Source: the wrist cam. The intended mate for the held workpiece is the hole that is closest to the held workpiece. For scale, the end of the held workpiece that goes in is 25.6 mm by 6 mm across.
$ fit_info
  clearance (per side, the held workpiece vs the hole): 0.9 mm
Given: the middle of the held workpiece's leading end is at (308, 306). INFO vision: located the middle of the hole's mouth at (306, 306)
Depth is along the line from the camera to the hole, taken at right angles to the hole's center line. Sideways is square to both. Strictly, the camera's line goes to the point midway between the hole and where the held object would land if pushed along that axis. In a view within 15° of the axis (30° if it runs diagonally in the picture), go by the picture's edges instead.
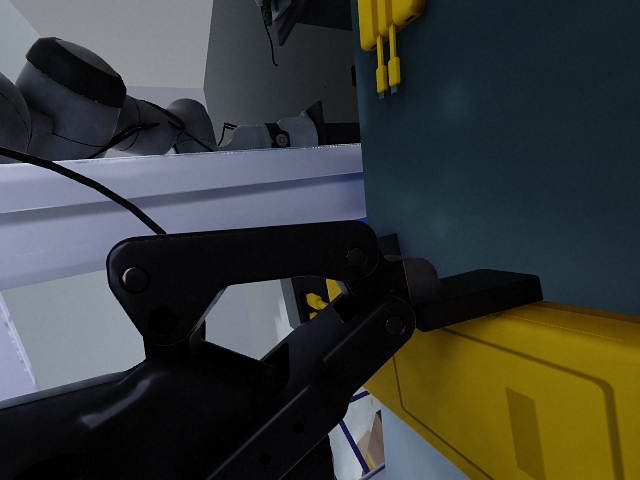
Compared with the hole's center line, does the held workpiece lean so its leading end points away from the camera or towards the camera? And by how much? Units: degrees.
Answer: towards, 1.1°
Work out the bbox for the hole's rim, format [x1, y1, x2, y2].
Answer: [298, 290, 313, 322]
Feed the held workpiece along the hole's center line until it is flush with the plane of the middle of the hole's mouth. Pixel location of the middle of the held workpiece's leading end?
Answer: (303, 304)
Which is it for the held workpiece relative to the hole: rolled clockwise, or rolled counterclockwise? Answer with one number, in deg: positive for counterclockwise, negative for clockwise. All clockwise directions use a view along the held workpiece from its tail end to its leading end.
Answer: -1.0
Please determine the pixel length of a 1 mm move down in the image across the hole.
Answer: 1.2
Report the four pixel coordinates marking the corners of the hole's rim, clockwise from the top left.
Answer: (298, 292), (306, 290), (313, 319), (305, 322)
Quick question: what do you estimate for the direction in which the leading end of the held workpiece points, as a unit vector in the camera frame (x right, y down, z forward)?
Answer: [-0.42, 0.03, 0.91]
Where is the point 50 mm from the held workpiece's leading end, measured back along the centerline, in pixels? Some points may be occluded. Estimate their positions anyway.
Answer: (336, 322)
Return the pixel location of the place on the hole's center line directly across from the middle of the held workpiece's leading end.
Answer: (311, 308)
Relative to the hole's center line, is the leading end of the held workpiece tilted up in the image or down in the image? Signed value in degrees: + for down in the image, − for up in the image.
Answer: -1.3
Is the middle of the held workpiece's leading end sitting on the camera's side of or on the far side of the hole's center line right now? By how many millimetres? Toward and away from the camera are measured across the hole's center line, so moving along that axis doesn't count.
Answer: camera's side, 3.0 mm
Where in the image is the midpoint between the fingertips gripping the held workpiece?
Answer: (545, 389)
